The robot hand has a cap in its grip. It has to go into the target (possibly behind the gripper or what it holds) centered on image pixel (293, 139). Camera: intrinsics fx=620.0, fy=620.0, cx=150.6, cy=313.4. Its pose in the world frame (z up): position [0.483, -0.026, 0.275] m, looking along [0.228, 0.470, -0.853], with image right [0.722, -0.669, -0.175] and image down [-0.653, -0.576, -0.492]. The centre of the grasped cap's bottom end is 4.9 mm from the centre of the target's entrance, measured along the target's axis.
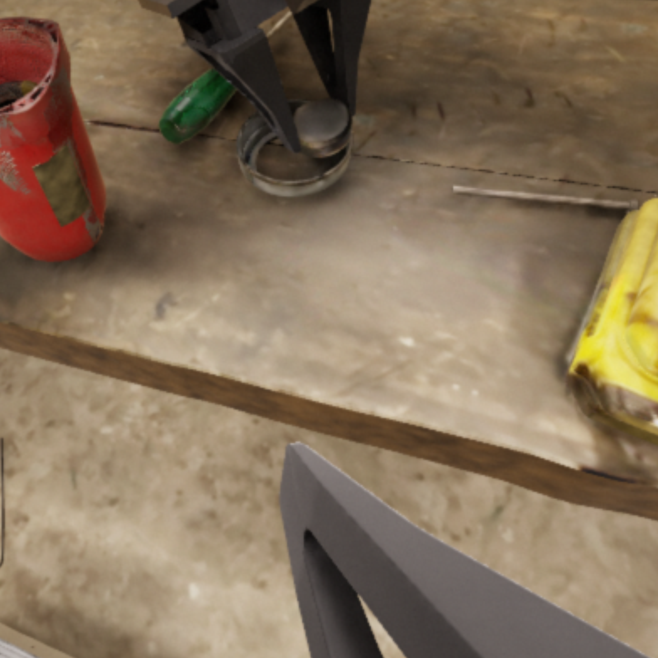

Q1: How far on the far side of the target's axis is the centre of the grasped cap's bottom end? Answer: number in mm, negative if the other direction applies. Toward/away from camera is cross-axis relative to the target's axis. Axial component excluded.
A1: -1
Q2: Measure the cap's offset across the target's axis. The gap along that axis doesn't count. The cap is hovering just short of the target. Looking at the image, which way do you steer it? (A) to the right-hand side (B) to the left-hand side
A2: B
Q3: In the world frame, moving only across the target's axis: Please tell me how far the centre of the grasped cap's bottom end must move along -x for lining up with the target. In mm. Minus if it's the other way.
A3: +8
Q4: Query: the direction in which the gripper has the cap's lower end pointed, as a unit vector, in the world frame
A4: [0.17, -0.03, -0.99]
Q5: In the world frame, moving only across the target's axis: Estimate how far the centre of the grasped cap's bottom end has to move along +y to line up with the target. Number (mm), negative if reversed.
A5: +12
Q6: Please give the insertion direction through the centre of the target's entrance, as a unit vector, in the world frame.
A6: [0.00, 0.00, -1.00]
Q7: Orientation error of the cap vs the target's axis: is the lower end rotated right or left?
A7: right
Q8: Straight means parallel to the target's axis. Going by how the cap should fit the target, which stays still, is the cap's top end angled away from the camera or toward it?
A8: The top end is angled 6.5 degrees toward the camera.
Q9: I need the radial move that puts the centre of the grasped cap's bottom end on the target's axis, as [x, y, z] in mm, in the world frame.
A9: [-8.0, 12.0, 0.0]
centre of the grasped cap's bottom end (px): [321, 133]
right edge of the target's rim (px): [350, 138]
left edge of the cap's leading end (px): [291, 136]
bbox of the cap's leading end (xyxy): [291, 109, 352, 158]
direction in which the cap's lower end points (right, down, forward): [0.31, 0.39, 0.86]
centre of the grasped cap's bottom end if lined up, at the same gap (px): [294, 132]
